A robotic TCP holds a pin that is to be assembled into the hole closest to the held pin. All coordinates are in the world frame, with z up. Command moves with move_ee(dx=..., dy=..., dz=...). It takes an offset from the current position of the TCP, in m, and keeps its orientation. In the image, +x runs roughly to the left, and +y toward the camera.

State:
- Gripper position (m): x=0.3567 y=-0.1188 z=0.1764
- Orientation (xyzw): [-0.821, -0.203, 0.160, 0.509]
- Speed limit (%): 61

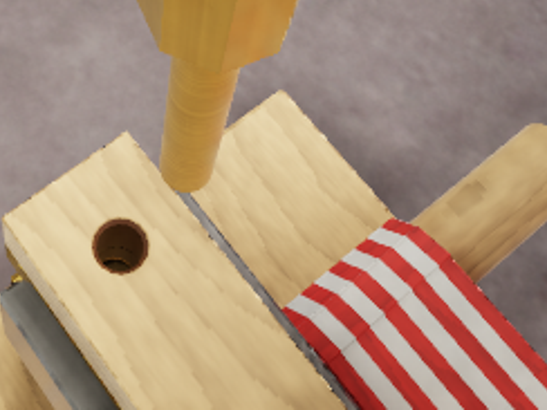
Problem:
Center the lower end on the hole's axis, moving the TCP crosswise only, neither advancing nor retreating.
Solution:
move_ee(dx=0.0055, dy=0.0006, dz=0.0000)

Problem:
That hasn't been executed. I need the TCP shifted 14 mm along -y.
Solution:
move_ee(dx=0.0000, dy=-0.0140, dz=0.0000)
